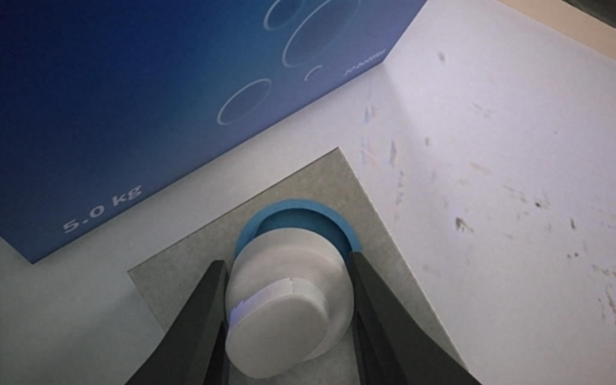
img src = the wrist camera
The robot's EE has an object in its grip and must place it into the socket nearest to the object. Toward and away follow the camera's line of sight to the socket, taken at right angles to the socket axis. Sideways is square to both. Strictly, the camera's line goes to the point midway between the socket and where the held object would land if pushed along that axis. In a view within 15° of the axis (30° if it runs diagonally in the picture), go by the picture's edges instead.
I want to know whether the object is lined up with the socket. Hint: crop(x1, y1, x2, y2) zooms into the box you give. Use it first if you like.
crop(190, 135, 440, 385)
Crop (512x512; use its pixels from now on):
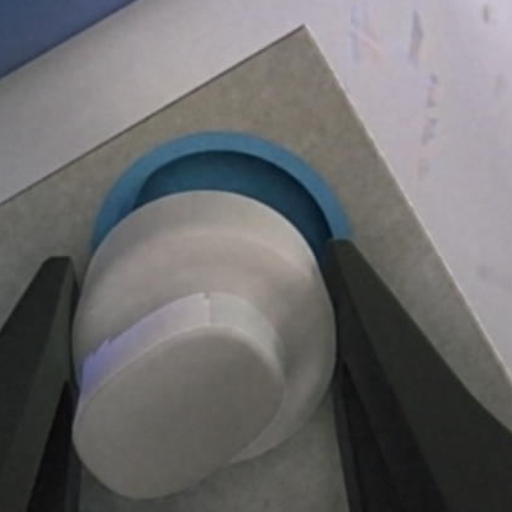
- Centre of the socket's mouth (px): (221, 263)
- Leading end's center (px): (203, 302)
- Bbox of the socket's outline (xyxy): [108, 149, 336, 373]
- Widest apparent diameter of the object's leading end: 239 px
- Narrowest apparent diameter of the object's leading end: 217 px
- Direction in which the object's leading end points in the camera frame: [-0.06, -0.24, 0.97]
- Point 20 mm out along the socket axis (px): (203, 306)
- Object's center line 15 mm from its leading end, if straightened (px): (187, 343)
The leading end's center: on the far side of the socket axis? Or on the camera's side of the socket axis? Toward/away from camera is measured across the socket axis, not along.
Far side
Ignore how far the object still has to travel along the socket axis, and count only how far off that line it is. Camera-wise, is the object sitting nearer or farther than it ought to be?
farther
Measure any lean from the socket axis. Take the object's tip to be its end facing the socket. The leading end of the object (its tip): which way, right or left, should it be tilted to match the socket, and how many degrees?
Right, 11°
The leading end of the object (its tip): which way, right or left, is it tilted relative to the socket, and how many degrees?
Left, 11°
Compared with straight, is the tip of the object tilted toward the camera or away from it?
The tip is tilted 4° toward the camera.
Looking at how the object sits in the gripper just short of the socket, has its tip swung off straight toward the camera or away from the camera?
Its tip has swung 4° toward the camera.
